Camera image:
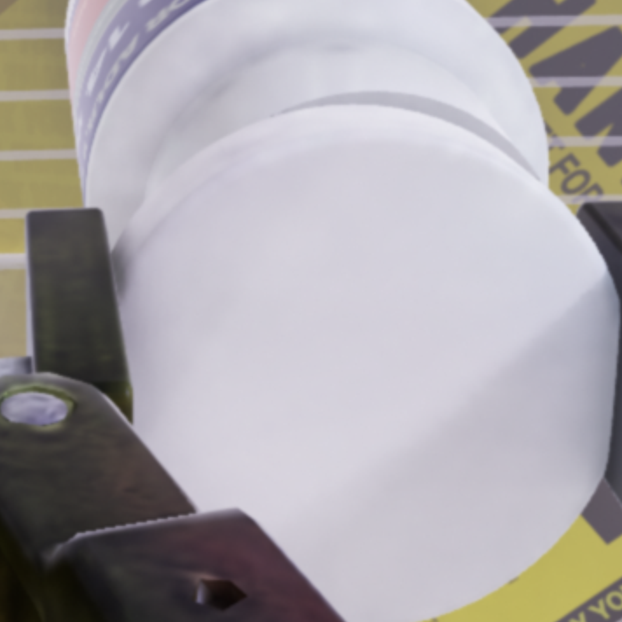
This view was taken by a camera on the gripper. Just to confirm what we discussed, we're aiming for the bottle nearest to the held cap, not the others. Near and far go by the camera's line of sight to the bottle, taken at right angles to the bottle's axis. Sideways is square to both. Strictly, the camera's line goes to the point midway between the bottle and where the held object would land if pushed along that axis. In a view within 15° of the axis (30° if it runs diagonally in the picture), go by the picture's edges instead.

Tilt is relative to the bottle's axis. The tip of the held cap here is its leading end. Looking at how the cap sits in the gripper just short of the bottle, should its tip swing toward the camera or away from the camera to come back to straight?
Its tip should swing 7° toward the camera.
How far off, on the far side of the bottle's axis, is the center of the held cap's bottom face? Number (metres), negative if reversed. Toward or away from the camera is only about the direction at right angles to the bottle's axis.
-0.003
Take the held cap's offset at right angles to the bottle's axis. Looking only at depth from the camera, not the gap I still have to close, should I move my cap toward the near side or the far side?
Toward the far side.
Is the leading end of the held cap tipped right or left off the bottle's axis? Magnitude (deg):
3° left
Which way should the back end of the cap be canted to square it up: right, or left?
It should be canted left.
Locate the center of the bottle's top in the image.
(358, 283)
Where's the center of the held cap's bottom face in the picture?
(338, 351)
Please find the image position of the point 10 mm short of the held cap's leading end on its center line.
(359, 389)
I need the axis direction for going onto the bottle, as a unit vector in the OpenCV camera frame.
[0.01, -0.40, 0.92]
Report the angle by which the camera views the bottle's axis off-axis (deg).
27
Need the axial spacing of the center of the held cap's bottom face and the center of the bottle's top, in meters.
0.016
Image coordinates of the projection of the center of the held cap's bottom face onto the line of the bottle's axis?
(390, 358)
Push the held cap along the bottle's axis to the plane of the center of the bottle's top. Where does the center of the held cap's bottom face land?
(311, 277)
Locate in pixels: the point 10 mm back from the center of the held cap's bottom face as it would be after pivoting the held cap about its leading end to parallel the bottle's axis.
(358, 404)
